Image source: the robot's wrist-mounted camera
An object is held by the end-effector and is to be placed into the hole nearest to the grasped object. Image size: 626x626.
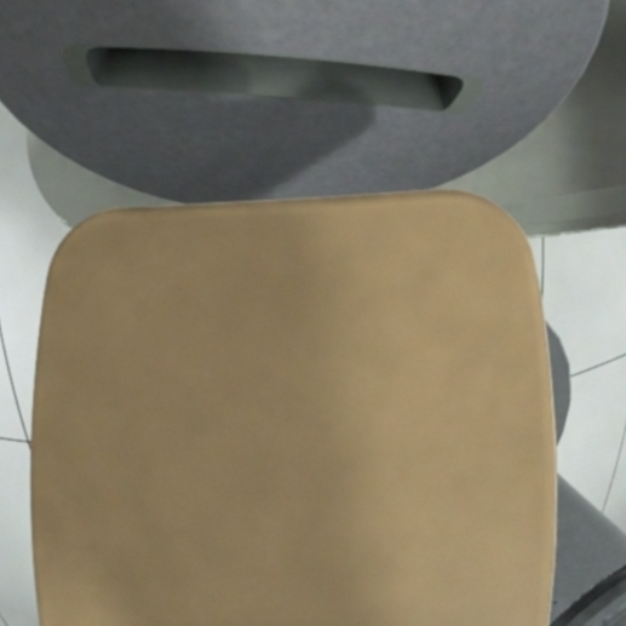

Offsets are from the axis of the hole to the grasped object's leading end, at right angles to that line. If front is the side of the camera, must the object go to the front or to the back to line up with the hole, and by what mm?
To the back, 3.4 mm.
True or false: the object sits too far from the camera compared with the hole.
False
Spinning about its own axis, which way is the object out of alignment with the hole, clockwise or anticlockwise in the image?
It's out anticlockwise.
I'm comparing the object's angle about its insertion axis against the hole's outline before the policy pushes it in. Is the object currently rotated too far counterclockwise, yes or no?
Yes.
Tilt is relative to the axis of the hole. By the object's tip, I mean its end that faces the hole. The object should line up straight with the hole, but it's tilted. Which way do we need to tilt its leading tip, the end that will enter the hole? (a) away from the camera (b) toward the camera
a
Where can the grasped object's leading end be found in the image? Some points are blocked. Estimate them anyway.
(275, 206)
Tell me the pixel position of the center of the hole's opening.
(278, 77)
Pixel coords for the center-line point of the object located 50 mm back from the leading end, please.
(274, 541)
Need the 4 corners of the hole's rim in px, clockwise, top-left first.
(82, 46), (469, 78), (447, 111), (94, 85)
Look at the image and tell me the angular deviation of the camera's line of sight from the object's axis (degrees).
68°
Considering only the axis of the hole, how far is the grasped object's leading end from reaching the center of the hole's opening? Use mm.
29.1 mm
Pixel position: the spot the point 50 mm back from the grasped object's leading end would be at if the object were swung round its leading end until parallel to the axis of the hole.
(276, 546)
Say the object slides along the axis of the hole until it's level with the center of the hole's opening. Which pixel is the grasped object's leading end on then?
(277, 65)
